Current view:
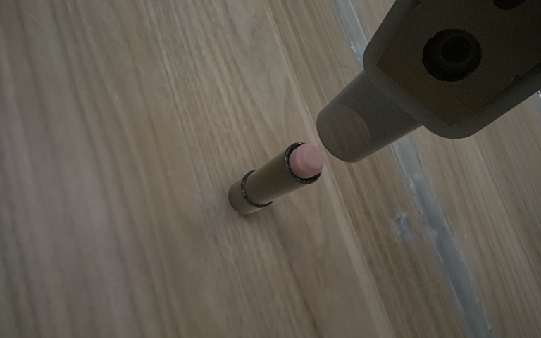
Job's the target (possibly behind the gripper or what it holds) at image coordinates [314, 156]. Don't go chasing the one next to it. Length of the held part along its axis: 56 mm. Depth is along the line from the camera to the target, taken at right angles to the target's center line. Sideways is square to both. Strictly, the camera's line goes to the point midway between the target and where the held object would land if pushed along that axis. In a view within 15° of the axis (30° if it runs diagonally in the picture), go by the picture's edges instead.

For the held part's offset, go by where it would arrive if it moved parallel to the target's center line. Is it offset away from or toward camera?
Toward
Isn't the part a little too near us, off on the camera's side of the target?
Yes
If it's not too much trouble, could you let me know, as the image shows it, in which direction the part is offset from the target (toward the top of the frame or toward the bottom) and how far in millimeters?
Toward the top of the frame, 1.8 mm
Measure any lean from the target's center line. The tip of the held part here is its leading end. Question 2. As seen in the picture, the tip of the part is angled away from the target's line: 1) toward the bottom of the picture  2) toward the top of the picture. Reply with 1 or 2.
1
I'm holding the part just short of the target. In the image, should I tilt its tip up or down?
Up
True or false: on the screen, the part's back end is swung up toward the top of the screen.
True
